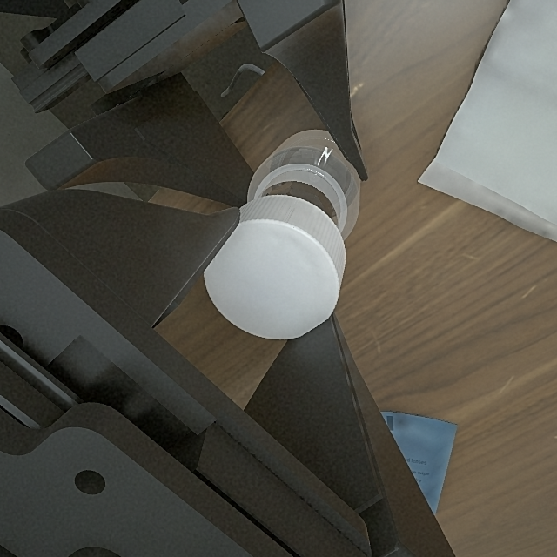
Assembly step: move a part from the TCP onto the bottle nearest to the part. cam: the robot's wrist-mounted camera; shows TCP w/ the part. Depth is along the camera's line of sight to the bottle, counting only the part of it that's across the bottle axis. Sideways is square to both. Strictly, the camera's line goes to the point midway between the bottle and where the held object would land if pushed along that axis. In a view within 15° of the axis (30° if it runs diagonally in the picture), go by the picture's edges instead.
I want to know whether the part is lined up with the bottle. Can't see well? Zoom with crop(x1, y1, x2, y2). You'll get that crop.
crop(170, 120, 370, 320)
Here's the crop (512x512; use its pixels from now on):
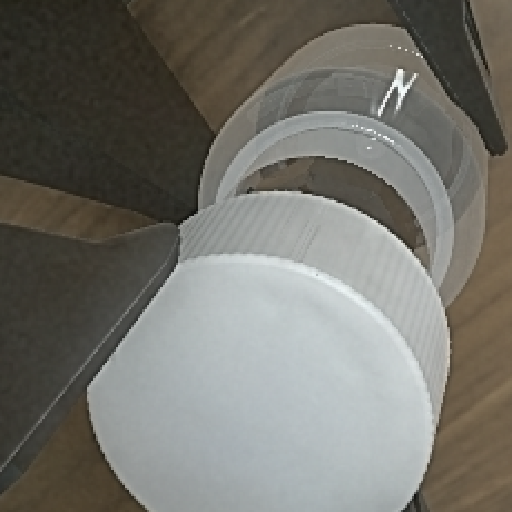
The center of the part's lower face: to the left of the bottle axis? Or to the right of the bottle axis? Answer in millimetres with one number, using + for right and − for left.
0.6
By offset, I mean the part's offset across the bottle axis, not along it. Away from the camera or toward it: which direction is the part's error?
Toward the camera.
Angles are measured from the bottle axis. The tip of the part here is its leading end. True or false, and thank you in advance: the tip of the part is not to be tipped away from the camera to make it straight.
False
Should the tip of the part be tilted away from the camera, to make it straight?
Yes
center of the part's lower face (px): (289, 342)
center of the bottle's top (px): (318, 264)
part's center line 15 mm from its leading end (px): (260, 406)
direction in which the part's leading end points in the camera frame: [0.21, -0.50, 0.84]
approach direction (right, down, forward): [0.17, -0.43, 0.89]
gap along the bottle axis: 32.1 mm
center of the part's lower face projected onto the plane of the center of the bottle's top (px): (326, 254)
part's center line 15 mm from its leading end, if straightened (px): (266, 397)
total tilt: 5°
